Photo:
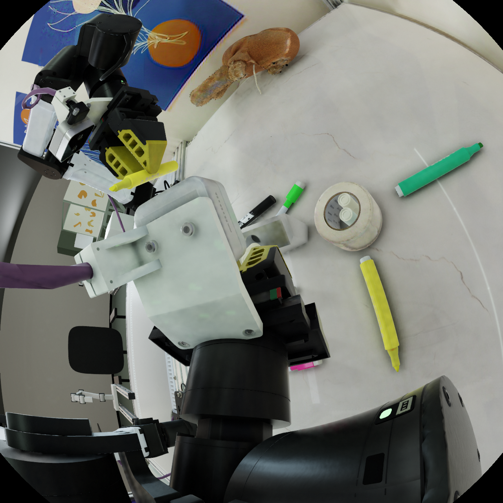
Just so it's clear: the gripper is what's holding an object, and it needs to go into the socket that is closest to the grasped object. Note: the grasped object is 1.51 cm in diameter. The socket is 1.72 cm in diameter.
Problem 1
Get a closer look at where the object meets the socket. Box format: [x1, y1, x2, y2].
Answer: [210, 190, 310, 290]
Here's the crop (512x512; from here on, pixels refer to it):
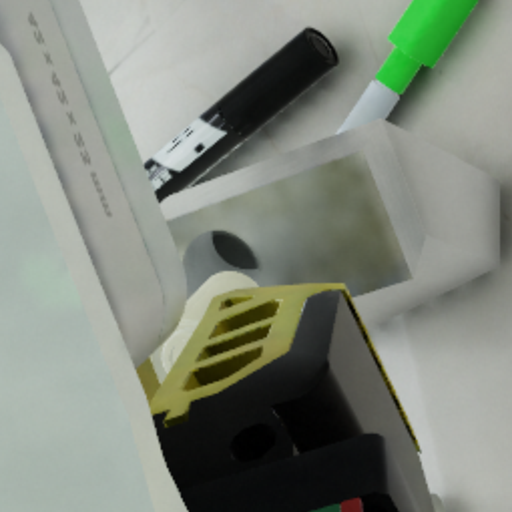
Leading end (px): (231, 306)
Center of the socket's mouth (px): (220, 269)
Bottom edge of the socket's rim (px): (220, 307)
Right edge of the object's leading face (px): (267, 309)
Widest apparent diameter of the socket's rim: 80 px
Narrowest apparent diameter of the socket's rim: 73 px
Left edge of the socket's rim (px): (181, 265)
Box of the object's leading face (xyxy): [196, 270, 267, 341]
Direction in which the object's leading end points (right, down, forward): [0.20, -0.23, 0.95]
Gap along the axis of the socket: 7.7 mm
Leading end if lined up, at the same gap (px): (210, 281)
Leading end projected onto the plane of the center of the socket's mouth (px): (240, 294)
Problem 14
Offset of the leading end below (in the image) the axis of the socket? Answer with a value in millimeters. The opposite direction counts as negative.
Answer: 5.2
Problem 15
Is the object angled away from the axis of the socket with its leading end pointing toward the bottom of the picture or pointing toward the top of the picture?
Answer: Down
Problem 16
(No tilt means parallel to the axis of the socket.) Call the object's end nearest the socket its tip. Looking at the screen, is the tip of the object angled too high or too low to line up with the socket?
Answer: Too low
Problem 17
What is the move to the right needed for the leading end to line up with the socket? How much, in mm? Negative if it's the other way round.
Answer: -4.5
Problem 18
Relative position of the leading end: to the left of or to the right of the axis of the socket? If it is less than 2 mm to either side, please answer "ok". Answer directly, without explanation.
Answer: Right
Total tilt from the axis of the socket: 9°
